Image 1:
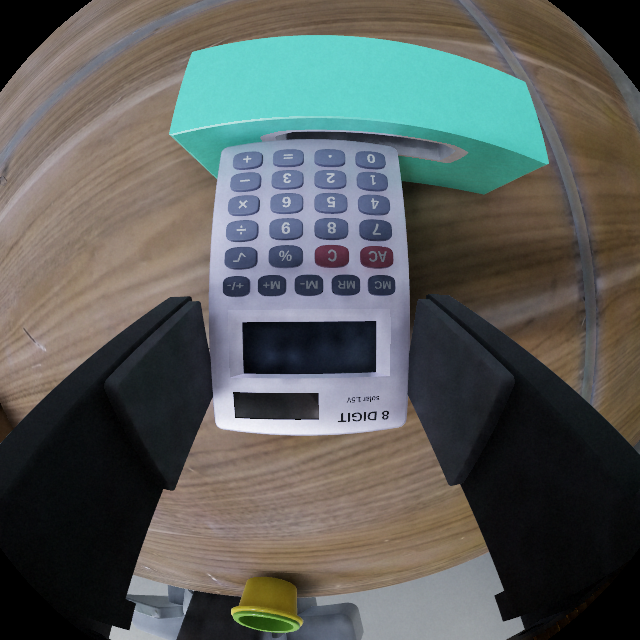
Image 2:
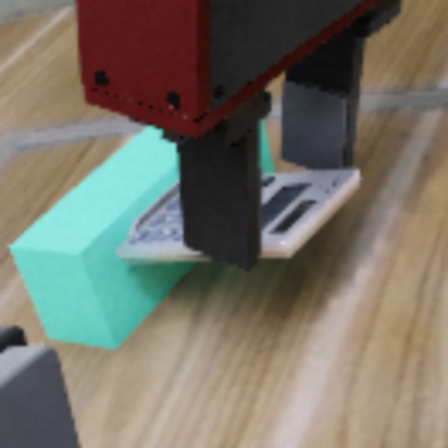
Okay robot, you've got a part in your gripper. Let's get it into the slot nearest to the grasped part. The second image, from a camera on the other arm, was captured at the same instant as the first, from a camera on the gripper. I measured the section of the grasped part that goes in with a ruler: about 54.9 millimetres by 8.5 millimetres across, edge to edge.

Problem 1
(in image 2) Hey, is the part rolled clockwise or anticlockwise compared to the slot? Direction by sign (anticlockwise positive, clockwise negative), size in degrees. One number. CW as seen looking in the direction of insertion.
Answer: -2

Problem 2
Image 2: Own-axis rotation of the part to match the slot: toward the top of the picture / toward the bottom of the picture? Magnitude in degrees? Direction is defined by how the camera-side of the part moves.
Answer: Down, 2 degrees

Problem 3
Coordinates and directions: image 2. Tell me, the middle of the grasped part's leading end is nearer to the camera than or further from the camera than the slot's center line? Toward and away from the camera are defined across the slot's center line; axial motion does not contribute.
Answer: Nearer

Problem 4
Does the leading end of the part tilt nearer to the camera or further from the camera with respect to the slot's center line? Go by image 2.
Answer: Further

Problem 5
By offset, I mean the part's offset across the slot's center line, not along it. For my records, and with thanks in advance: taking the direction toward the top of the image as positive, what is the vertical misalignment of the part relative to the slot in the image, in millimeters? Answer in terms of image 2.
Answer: -10.3 mm
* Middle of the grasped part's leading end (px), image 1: (309, 143)
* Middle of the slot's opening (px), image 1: (368, 143)
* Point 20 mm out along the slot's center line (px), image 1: (370, 198)
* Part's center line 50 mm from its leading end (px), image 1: (309, 300)
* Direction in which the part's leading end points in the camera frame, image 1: [-0.01, -1.00, -0.01]
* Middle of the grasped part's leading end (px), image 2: (155, 221)
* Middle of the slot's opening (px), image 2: (179, 197)
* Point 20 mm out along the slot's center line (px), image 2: (217, 200)
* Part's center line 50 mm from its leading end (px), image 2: (249, 214)
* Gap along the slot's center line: 1.6 mm
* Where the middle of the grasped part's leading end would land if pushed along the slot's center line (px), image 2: (152, 221)
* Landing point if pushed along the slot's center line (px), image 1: (309, 139)
